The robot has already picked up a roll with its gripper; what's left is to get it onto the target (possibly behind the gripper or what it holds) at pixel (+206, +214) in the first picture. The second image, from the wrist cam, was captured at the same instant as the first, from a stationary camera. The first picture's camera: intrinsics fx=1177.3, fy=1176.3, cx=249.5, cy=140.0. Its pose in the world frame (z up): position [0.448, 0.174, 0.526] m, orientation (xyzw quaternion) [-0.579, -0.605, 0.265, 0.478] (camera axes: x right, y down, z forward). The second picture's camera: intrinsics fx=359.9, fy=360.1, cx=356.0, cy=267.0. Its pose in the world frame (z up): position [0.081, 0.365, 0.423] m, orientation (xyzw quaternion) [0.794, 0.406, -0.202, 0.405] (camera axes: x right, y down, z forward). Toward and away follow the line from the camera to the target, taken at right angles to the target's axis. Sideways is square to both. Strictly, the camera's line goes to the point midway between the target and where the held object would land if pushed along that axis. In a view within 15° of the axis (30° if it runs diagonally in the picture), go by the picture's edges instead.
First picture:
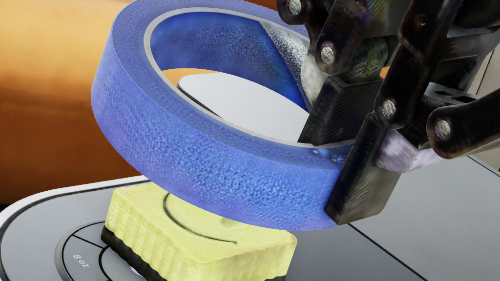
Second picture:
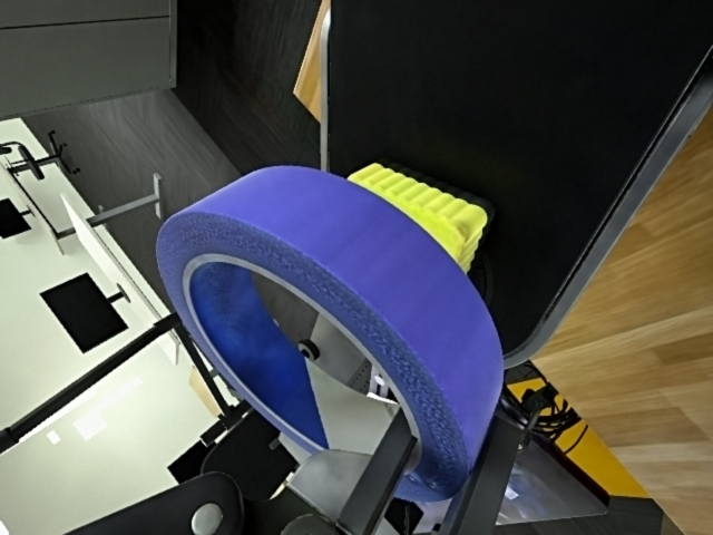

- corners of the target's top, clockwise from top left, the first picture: [108, 188], [212, 170], [303, 241], [199, 266]
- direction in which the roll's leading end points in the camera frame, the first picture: [-0.34, 0.80, 0.50]
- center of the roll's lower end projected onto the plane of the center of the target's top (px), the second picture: [402, 265]
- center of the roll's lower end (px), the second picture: [337, 319]
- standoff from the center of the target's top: 36.4 mm
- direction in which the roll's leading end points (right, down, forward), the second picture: [0.54, -0.56, 0.63]
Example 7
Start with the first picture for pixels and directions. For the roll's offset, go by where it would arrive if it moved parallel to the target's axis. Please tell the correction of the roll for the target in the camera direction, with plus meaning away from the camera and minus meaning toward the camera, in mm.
+5.1 mm
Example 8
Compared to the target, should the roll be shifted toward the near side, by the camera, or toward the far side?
Toward the far side, 5.1 mm.
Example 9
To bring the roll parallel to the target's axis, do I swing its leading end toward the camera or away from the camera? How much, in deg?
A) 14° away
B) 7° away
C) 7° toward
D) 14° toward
C
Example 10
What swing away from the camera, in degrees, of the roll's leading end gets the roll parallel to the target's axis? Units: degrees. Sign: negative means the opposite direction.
-7
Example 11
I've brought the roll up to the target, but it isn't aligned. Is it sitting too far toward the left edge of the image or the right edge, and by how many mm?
The right edge, 2.0 mm
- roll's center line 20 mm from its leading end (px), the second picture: [298, 365]
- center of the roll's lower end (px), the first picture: [237, 132]
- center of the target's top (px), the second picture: [393, 254]
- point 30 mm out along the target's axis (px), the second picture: [340, 296]
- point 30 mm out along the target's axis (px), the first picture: [228, 141]
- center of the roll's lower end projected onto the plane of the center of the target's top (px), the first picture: [210, 223]
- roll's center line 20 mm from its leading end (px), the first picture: [257, 83]
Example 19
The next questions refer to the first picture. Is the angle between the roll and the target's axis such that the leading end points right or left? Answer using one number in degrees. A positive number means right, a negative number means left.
-5
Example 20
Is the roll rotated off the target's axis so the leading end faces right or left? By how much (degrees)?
left, 5°
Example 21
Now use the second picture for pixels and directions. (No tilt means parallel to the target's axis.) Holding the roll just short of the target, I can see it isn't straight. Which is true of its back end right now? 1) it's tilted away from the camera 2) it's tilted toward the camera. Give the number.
2
